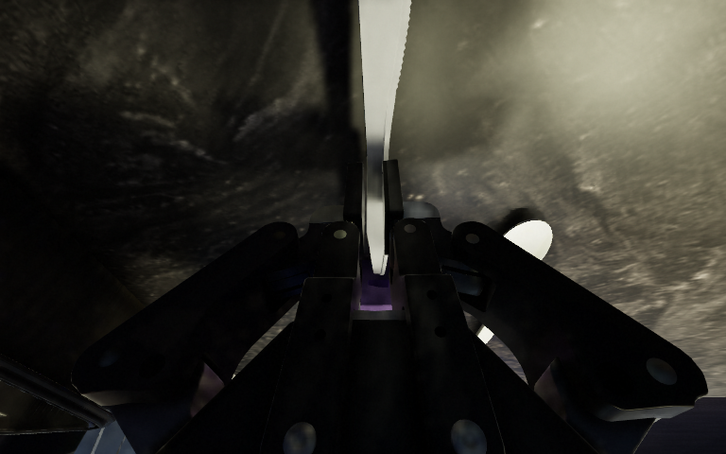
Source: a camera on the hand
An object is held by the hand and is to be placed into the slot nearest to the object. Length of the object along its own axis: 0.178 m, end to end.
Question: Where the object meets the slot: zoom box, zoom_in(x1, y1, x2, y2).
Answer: zoom_in(330, 210, 430, 310)
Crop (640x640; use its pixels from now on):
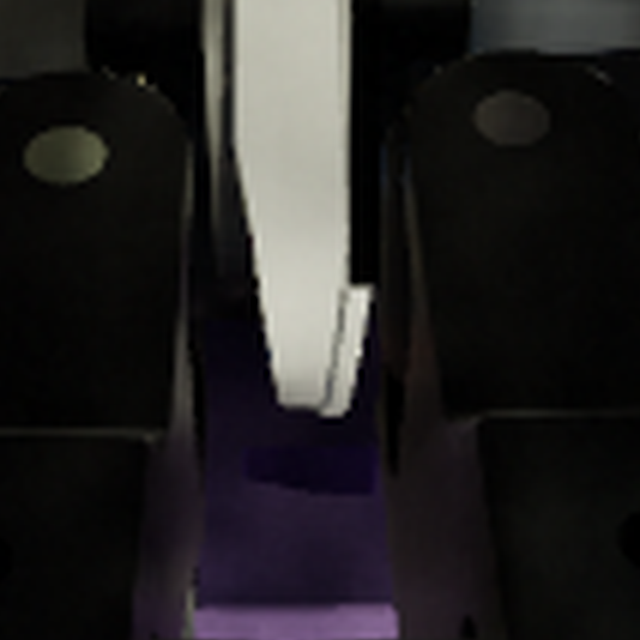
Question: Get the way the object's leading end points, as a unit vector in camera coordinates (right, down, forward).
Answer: [0.03, 0.73, 0.68]
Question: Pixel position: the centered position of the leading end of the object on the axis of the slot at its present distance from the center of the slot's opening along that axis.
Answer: (306, 405)
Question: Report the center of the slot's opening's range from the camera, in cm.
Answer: 18.8 cm
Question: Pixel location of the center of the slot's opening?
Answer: (308, 469)
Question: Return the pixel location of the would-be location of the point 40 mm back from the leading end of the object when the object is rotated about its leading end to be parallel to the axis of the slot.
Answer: (307, 74)
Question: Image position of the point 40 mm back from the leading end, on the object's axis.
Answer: (314, 92)
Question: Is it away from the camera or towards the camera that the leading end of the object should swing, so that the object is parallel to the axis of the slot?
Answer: towards
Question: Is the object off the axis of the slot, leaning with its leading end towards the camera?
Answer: no
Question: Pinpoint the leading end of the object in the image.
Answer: (312, 402)
